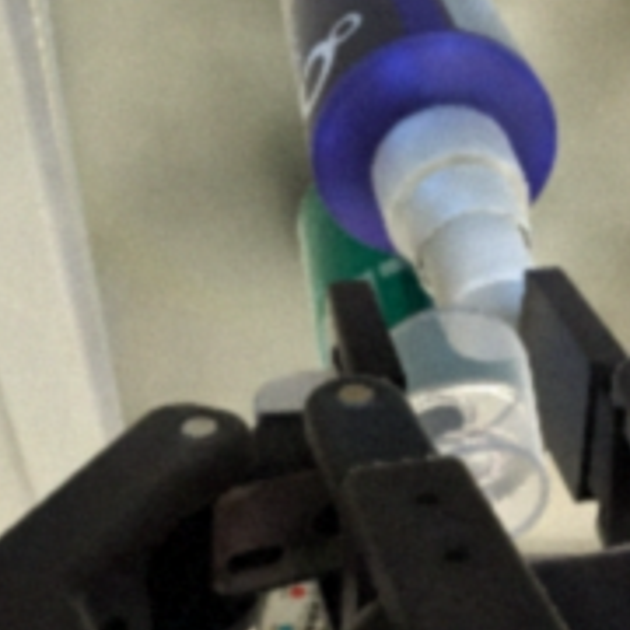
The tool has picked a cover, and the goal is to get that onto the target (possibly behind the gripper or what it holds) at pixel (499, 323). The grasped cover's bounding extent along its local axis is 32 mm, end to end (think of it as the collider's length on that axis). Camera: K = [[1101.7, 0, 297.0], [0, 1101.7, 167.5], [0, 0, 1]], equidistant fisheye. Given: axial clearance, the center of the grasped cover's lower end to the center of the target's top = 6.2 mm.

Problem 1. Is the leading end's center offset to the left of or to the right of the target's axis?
Left

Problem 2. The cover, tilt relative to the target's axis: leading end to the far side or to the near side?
Far side

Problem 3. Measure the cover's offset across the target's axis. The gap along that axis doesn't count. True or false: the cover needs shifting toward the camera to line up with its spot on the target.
True

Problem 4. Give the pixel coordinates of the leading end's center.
(447, 376)

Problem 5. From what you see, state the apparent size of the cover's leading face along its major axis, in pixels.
164 px

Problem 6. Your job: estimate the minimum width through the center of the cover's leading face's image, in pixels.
134 px

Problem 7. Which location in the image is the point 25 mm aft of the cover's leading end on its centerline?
(474, 471)

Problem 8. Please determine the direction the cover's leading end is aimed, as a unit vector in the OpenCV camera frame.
[-0.03, -0.37, 0.93]

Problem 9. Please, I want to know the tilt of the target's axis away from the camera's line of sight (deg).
43°

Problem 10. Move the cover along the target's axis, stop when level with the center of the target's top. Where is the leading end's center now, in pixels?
(440, 350)
